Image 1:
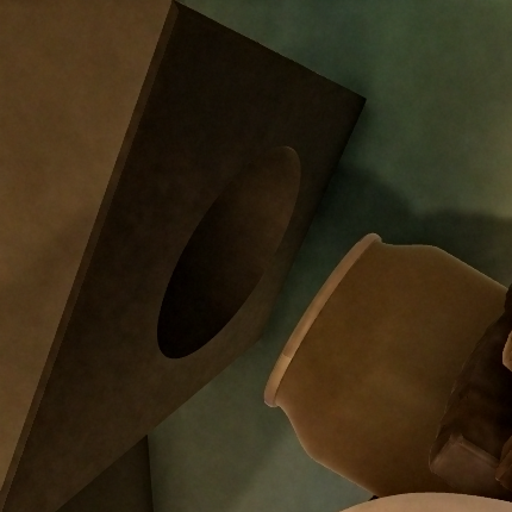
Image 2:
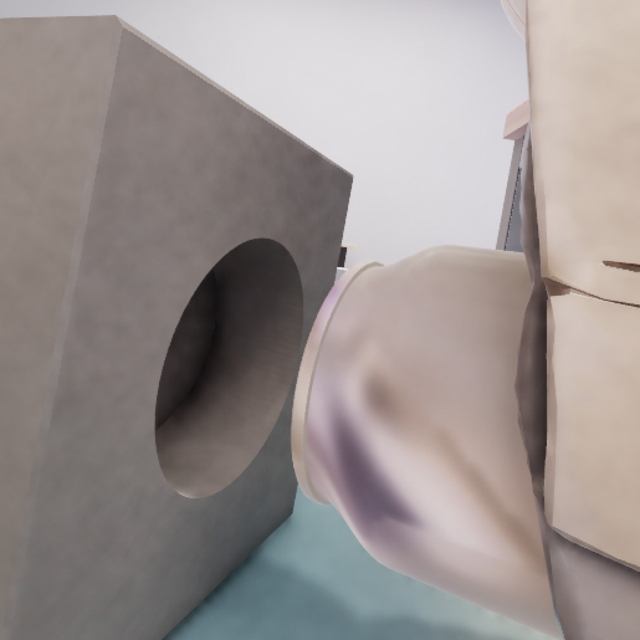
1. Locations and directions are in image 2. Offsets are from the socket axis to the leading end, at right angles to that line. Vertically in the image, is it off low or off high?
High
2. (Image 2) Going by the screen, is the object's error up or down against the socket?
The error is up on the screen.
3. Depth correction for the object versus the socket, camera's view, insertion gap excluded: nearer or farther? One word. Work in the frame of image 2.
farther
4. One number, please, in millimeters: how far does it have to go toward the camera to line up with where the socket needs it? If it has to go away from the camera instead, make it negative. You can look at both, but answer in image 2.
-5 mm
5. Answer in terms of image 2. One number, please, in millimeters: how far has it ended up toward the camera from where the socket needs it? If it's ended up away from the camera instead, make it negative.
+5 mm
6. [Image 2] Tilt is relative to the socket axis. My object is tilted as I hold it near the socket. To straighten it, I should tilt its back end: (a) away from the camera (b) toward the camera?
a
